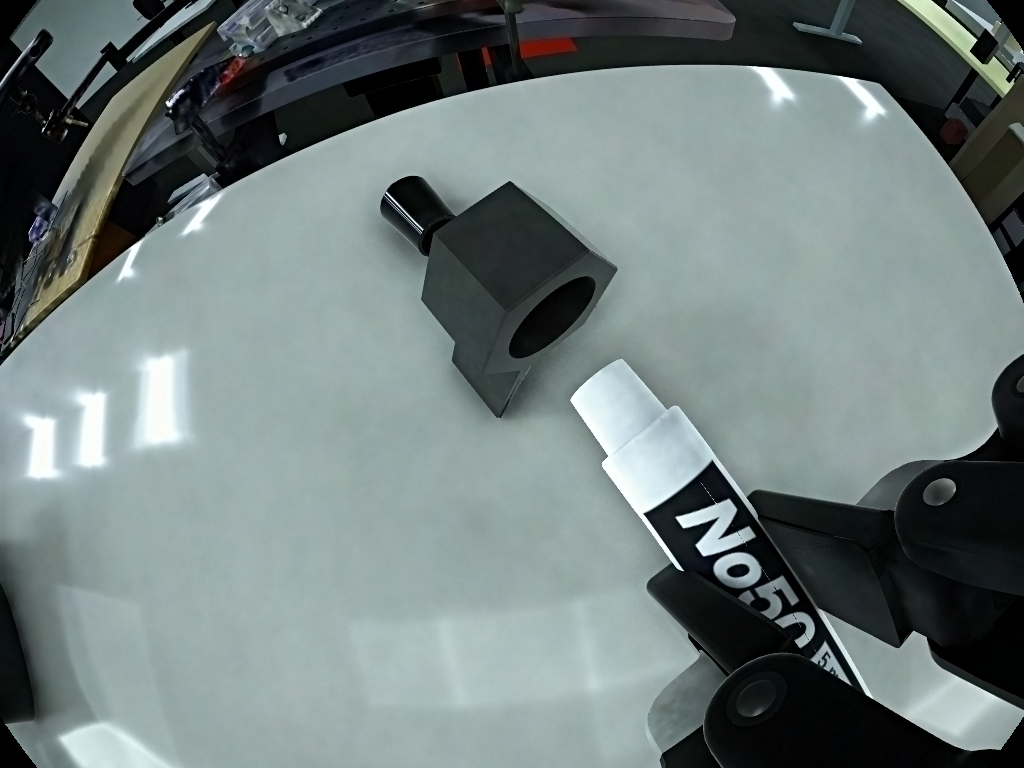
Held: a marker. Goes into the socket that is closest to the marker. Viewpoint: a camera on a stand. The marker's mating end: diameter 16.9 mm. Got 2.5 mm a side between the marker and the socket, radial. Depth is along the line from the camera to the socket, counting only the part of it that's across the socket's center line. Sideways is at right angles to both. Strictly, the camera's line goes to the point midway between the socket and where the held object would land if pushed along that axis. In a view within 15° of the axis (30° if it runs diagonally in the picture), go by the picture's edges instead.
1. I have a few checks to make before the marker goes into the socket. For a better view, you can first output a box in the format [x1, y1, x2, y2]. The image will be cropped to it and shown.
[440, 208, 1000, 768]
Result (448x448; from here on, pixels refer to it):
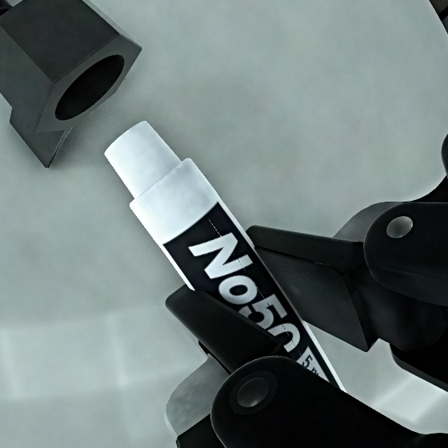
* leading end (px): [125, 138]
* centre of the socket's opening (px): [91, 88]
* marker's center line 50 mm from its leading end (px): [253, 311]
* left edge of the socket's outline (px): [58, 119]
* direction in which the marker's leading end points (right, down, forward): [-0.56, -0.77, 0.30]
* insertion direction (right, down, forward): [-0.61, -0.74, 0.29]
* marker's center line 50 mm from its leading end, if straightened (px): [262, 302]
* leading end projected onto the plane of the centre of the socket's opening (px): [83, 91]
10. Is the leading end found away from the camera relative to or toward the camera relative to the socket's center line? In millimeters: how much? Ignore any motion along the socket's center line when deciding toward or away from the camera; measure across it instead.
toward, 2.1 mm
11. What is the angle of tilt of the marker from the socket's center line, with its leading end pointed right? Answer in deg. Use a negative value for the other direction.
3
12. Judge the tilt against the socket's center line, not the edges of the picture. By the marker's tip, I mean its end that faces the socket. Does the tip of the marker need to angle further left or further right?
Further left
